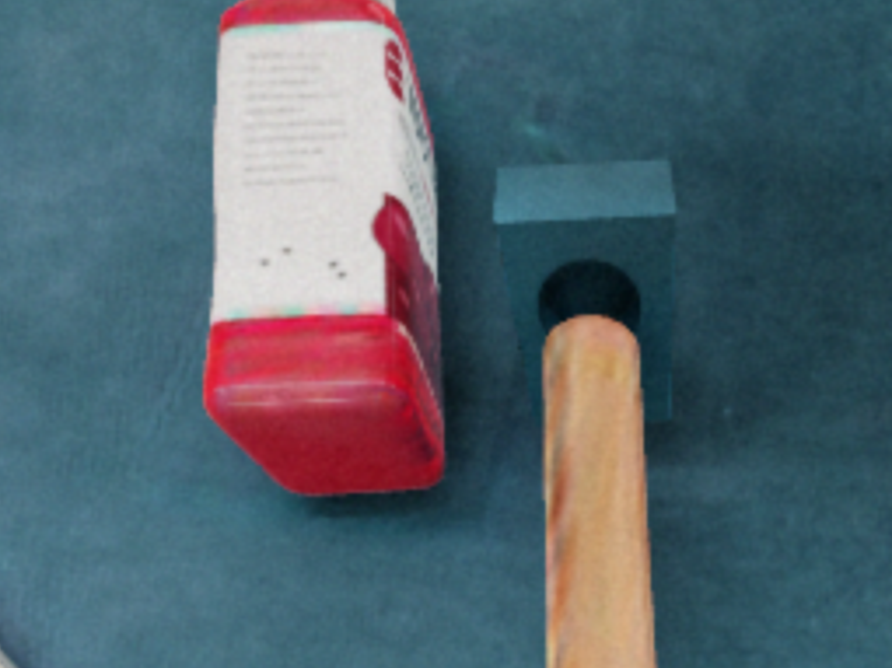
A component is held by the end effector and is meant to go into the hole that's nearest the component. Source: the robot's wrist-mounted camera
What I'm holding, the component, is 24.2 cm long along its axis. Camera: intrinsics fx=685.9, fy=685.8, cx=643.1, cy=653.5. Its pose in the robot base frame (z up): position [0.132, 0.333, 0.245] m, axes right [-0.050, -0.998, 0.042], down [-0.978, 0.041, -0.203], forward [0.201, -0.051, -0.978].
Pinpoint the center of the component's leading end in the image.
[591, 347]

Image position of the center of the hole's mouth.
[589, 309]

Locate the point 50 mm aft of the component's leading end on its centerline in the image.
[597, 510]

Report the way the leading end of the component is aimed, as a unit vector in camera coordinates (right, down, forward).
[-0.05, -0.96, 0.27]

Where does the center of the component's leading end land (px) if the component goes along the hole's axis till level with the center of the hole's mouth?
[589, 315]

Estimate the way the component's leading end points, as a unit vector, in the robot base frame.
[1.00, 0.00, -0.07]

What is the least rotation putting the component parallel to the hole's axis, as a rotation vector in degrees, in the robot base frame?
[0, 12, 0]

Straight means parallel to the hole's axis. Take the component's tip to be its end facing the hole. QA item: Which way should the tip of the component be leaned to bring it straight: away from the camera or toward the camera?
The tip should be leaned 12° away from the camera.

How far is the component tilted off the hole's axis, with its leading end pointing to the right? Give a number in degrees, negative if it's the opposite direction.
0

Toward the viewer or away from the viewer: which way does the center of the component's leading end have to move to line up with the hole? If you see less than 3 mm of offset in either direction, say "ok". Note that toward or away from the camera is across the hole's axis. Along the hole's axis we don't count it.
ok

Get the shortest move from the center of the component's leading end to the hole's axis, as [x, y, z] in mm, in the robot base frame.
[0.5, 0.1, 1.7]

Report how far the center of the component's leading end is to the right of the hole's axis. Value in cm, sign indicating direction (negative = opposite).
0.01

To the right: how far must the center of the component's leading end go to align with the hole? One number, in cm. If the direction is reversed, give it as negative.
-0.01
